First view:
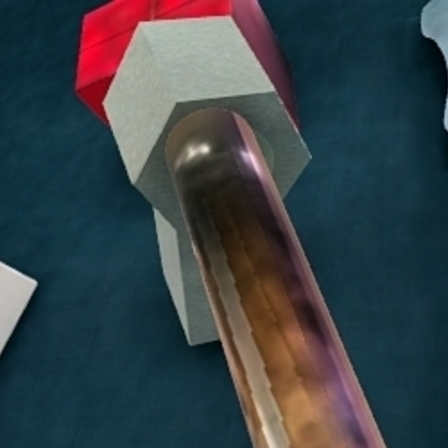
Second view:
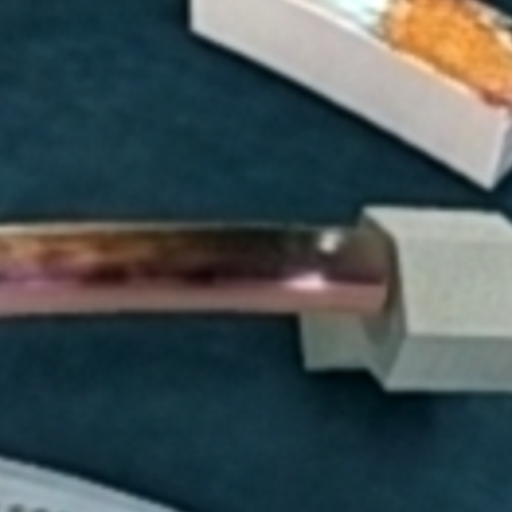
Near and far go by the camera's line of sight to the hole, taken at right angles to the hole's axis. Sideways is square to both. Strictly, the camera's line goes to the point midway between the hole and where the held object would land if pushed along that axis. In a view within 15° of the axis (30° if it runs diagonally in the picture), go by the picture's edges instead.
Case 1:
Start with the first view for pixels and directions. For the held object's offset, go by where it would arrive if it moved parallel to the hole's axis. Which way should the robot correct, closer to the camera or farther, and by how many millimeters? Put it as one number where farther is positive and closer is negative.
+11.5 mm
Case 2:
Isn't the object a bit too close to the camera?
Yes
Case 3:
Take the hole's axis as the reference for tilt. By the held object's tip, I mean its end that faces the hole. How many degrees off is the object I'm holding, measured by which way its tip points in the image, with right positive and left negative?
4°
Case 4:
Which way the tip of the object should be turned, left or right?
It should be turned to the left.
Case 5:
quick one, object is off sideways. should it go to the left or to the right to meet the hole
to the right
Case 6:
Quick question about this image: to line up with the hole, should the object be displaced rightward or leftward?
It should be displaced rightward.
